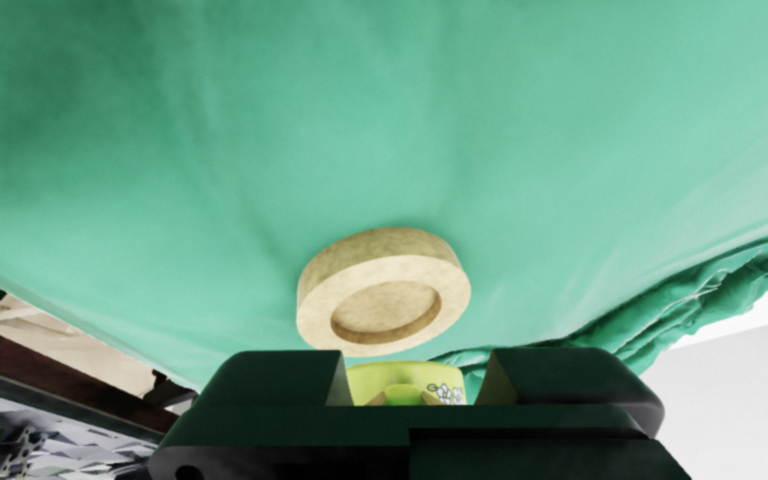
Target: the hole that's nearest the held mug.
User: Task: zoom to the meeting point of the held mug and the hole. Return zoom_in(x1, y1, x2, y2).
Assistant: zoom_in(270, 230, 510, 470)
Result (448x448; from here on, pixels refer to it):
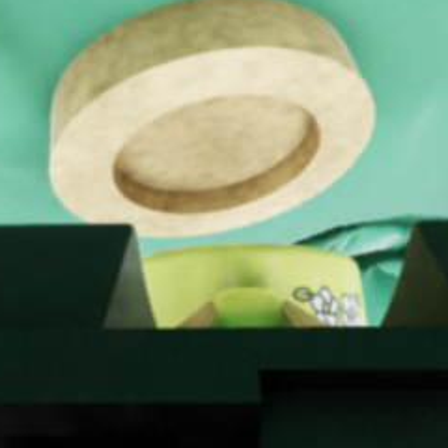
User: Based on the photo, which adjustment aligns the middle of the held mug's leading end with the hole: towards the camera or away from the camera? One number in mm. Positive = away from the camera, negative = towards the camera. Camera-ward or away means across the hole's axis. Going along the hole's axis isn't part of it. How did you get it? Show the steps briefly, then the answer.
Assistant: Leading end at (243, 265), hole at (219, 161)
Gap along the axis ≈ 42.2 mm
Pushed straight in, it lands at (220, 166)
Its miss has a component of 5.4 px away from the camera
Scale that way ≈ 1.21 px/mm
Offset = 5.4 / 1.21 = 4.5 mm
Final answer: -4.5
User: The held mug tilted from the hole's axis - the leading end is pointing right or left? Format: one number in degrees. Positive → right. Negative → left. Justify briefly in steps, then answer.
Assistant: Leading end at (243, 265)
20 mm back along its center line: (245, 326)
If it were straight, that would be at (256, 322)
The difference has a component of 11.9 px left
At about 2.85 px/mm, that's 11.9 / 2.85 = 4.2 mm
Its back end leans asin(4.2 / 20) = 12° that way, so its leading end points right
Final answer: +12
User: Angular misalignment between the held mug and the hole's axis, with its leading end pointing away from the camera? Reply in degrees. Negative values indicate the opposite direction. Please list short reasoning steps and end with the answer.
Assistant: If it were straight, the held mug would be seen about 70° from end-on
It's seen about 81° from end-on
Its back end leans 81 - 70 = 11° away from the camera, so its leading end points towards the camera
Final answer: -11
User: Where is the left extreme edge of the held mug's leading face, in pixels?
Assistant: (134, 266)
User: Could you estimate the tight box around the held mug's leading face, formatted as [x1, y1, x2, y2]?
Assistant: [132, 241, 355, 281]
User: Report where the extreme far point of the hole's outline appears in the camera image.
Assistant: (230, 208)
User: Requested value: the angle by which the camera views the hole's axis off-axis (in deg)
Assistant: 60
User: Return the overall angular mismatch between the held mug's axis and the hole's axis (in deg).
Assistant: 16
